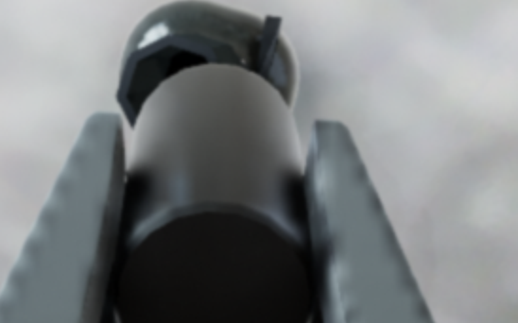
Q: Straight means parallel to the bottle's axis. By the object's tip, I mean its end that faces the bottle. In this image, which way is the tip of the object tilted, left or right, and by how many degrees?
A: Left, 4.4 degrees

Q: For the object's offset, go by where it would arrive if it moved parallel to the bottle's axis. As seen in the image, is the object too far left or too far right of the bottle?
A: Too far right

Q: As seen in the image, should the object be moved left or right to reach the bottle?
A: Left

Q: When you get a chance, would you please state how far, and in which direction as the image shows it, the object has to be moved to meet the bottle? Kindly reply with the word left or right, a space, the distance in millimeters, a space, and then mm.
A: left 7 mm

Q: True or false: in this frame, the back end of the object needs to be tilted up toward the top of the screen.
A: True

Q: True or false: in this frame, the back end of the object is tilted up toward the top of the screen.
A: False

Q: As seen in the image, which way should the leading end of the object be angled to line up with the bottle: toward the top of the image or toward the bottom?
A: bottom

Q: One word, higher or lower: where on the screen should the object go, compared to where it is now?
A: higher
